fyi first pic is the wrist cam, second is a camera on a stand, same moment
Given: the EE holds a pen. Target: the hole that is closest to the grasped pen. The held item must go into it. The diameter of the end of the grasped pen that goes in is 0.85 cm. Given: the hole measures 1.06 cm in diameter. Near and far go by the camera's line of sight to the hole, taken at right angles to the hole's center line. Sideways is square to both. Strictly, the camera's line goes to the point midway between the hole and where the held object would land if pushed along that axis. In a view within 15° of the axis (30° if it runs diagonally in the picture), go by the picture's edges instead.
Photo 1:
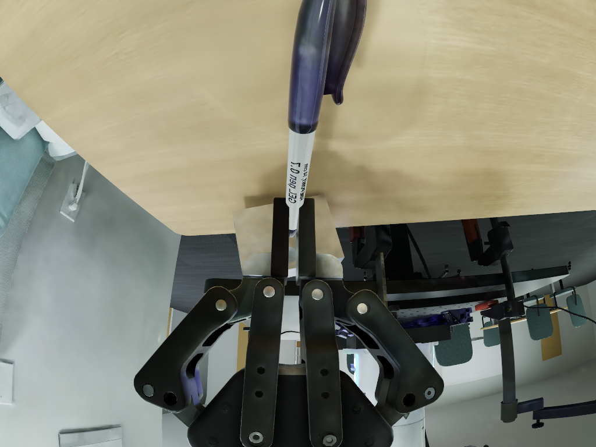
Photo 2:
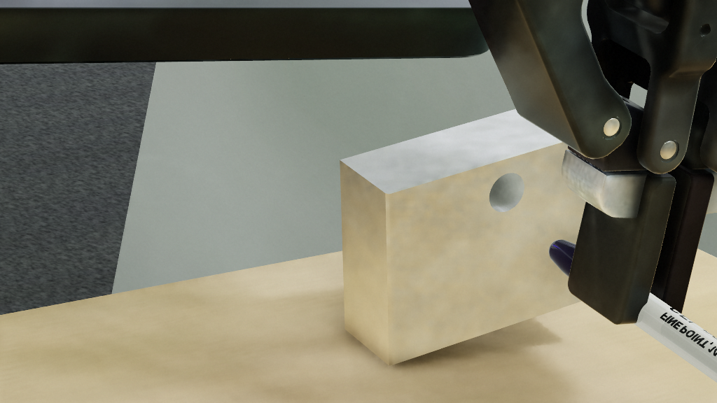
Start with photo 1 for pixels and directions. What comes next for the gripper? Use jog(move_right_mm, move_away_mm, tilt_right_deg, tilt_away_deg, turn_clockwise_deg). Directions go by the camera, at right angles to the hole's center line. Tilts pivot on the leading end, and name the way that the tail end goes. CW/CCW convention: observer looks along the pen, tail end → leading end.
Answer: jog(-0.1, -4.9, -1, 0, 0)
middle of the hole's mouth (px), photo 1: [289, 254]
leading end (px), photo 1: [291, 233]
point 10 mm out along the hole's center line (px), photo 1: [289, 249]
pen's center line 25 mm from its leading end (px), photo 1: [293, 214]
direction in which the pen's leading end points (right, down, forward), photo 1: [-0.07, 0.42, 0.91]
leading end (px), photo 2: [555, 247]
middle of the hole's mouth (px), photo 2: [506, 192]
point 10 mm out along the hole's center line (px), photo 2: [529, 207]
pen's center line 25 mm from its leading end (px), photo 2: [615, 290]
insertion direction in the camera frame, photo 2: [-0.52, -0.39, 0.77]
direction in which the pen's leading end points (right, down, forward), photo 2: [-0.51, -0.39, 0.77]
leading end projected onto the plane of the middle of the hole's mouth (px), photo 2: [501, 210]
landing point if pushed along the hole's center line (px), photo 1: [290, 247]
